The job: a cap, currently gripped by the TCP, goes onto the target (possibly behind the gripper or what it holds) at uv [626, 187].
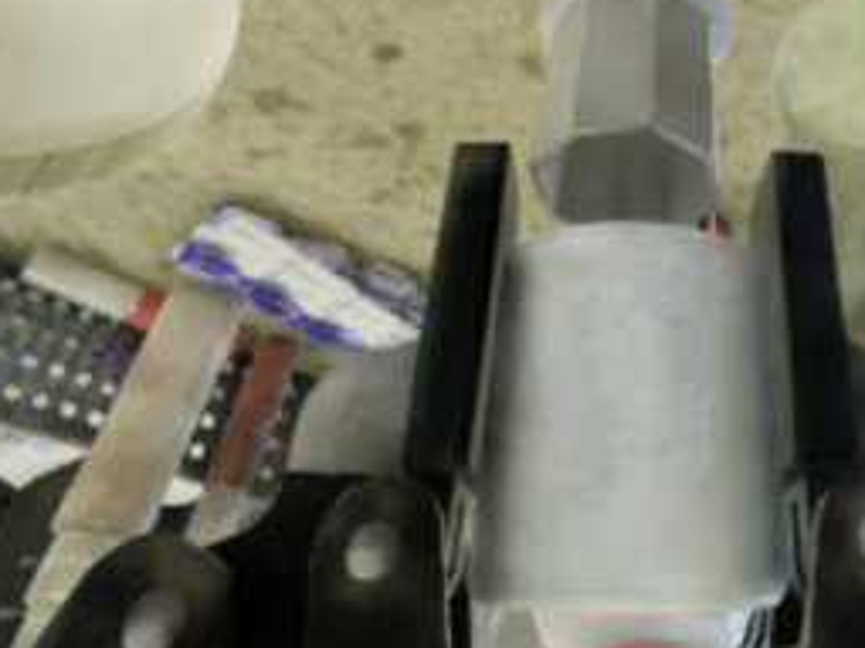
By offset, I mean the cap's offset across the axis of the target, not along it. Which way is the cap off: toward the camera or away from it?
Toward the camera, 6.4 mm.
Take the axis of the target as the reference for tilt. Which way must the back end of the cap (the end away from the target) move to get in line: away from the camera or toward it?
Toward it
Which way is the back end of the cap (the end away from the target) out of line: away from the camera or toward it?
Away from the camera
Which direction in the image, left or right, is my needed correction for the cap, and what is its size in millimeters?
Left, 1.8 mm
